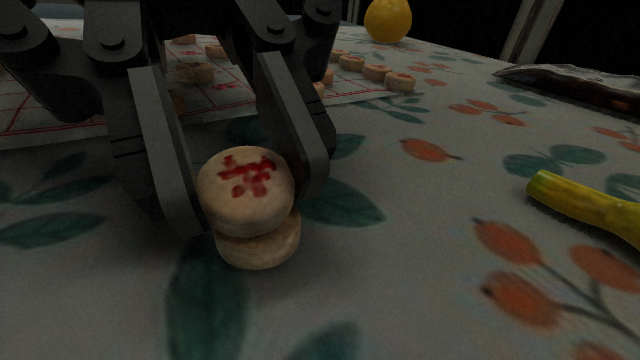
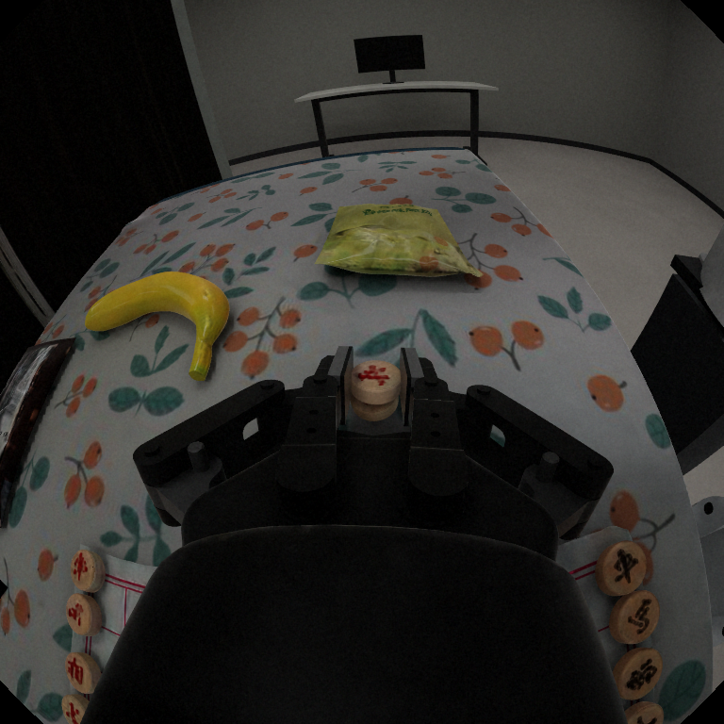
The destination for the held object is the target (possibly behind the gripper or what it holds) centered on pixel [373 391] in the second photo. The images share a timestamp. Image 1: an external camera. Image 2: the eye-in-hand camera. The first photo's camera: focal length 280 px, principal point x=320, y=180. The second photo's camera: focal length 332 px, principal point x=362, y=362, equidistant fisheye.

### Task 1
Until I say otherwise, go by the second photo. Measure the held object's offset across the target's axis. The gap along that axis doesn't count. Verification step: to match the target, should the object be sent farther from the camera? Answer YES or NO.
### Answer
YES

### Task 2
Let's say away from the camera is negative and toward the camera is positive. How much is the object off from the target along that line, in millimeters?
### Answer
+2 mm

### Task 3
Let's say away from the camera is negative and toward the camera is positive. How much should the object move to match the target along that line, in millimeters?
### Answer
-2 mm

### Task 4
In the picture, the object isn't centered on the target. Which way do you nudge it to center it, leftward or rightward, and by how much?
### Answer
Leftward, 1 mm

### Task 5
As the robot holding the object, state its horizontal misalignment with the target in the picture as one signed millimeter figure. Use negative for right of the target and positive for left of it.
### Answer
-1 mm

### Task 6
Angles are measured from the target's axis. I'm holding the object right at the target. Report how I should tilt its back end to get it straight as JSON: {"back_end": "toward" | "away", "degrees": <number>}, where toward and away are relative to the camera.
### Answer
{"back_end": "toward", "degrees": 15}

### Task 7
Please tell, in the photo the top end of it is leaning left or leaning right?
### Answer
right

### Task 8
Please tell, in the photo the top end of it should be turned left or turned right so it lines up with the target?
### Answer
left
